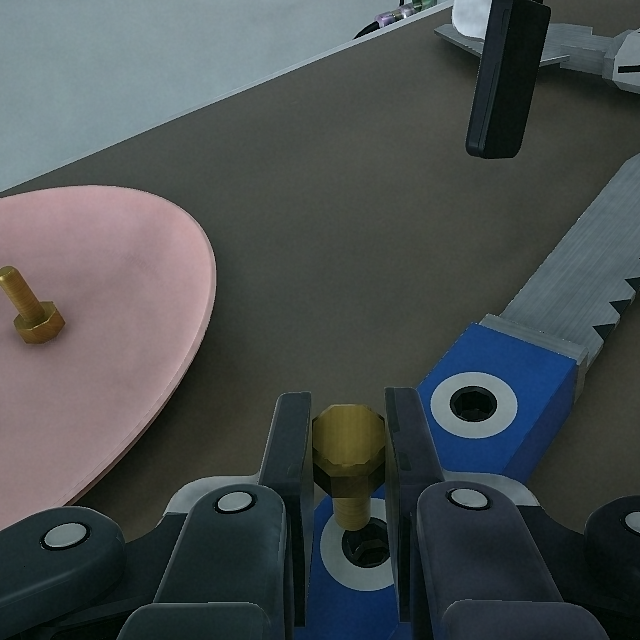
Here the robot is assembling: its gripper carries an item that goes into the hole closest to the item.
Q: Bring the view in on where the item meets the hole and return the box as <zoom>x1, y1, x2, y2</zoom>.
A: <zoom>270, 420, 460, 610</zoom>
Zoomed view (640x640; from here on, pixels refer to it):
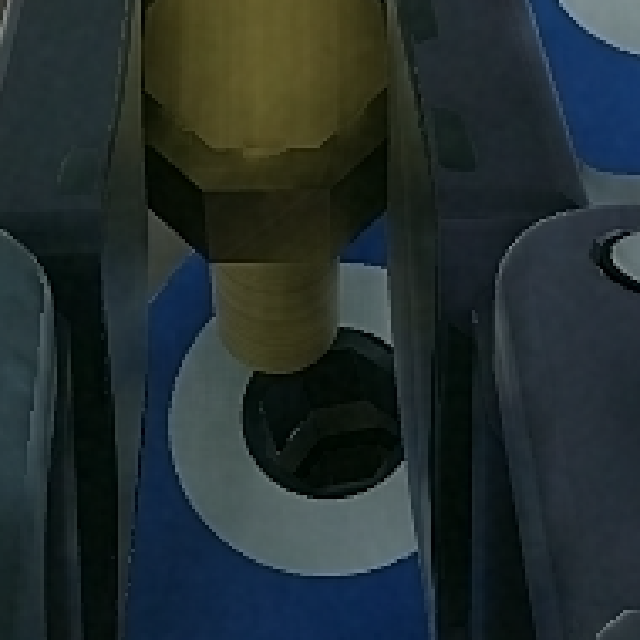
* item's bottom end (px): [278, 330]
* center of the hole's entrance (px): [329, 409]
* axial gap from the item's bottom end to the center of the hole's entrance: 0.26 cm
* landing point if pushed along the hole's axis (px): [284, 350]
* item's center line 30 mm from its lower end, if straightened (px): [191, 54]
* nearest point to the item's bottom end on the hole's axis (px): [323, 389]

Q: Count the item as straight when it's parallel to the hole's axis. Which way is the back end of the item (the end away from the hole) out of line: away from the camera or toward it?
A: Toward it

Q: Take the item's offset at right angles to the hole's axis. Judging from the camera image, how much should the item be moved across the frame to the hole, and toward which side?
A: 1.7 mm toward the right

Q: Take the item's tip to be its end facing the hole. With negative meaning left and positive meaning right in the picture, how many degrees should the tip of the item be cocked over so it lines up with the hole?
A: 7°

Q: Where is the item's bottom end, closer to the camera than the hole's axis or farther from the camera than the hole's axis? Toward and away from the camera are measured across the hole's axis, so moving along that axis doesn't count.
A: farther

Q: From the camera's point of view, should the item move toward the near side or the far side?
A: Toward the near side.
